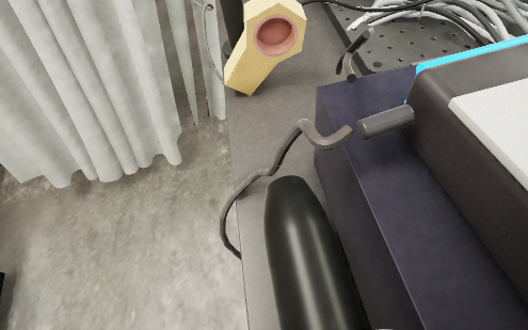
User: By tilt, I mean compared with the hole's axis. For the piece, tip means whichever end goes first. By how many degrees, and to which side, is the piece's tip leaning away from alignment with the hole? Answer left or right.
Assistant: 4 degrees, left

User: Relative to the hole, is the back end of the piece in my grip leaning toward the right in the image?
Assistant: Yes

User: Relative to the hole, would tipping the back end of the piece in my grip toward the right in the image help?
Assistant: No

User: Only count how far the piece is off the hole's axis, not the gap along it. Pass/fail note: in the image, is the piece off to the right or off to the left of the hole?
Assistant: Off to the left

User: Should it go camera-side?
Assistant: No.

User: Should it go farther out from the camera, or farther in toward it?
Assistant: Farther out from the camera, 3.6 mm.

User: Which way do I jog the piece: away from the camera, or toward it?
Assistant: away
